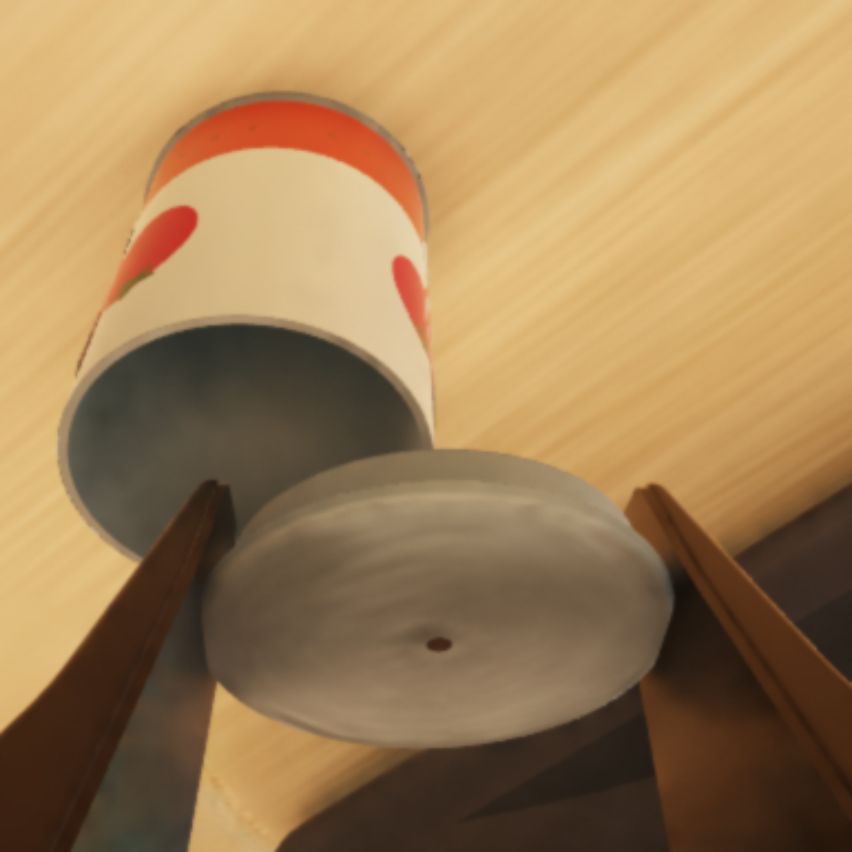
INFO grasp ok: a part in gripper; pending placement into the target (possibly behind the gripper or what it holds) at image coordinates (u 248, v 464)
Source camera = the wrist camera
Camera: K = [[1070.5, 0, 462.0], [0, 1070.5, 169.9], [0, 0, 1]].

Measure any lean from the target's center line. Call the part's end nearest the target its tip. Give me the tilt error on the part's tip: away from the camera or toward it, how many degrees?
Toward the camera, 9°
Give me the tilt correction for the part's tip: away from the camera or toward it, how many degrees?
Away from the camera, 9°
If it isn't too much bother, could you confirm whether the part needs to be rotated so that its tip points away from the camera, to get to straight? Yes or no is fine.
Yes
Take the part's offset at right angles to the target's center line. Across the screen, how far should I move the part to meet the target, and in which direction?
21 mm to the left
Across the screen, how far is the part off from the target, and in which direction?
21 mm to the right
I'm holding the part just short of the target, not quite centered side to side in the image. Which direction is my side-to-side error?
Rightward.
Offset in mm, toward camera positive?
6 mm
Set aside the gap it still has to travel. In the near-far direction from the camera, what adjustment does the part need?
Move it farther from the camera.
